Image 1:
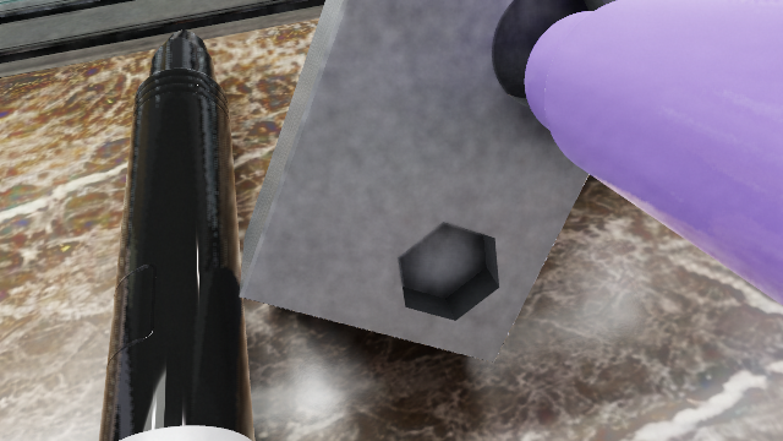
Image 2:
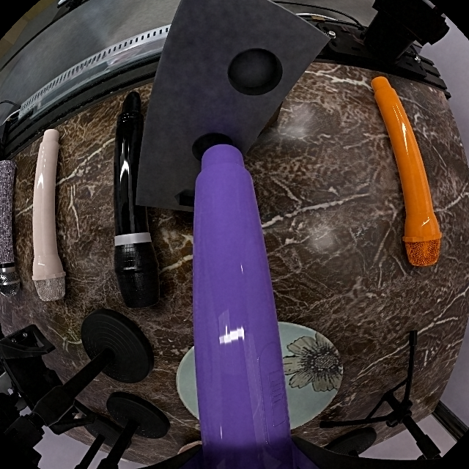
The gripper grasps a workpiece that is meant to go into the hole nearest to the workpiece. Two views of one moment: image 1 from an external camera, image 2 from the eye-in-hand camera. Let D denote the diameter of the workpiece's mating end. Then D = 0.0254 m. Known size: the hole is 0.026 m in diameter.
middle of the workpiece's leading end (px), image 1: (582, 75)
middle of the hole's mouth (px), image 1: (553, 47)
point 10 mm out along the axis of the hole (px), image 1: (572, 55)
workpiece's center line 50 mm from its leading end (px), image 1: (729, 122)
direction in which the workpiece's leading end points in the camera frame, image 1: [-0.13, -0.32, 0.94]
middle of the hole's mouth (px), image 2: (213, 149)
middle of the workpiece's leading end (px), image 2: (222, 159)
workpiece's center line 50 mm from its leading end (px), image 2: (227, 228)
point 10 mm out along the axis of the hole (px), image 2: (214, 160)
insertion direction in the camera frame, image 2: [-0.10, -0.90, 0.42]
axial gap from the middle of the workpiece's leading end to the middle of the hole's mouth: 0.40 cm
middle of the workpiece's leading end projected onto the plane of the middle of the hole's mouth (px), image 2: (221, 155)
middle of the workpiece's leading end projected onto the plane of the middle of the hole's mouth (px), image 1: (574, 71)

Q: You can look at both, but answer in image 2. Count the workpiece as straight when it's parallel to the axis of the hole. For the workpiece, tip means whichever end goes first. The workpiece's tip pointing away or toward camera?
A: away

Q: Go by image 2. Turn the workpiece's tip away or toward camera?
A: toward

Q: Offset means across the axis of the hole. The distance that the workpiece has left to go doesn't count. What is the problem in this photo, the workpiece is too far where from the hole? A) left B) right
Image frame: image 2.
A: B

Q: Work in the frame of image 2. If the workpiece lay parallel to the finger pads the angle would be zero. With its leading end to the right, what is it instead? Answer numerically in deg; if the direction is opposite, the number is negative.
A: 0

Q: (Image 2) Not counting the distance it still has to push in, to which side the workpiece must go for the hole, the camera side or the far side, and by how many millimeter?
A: To the camera side, 5.5 mm.

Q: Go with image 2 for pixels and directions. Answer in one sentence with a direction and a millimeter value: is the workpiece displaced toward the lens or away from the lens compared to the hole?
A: It is displaced 5.5 mm away from the lens.

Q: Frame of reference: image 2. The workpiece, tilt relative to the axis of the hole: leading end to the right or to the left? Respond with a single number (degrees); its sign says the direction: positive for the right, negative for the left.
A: 1

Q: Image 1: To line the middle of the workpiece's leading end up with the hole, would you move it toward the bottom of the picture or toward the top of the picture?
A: up

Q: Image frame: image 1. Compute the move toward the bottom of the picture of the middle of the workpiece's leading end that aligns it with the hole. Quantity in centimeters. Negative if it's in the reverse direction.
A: -0.27
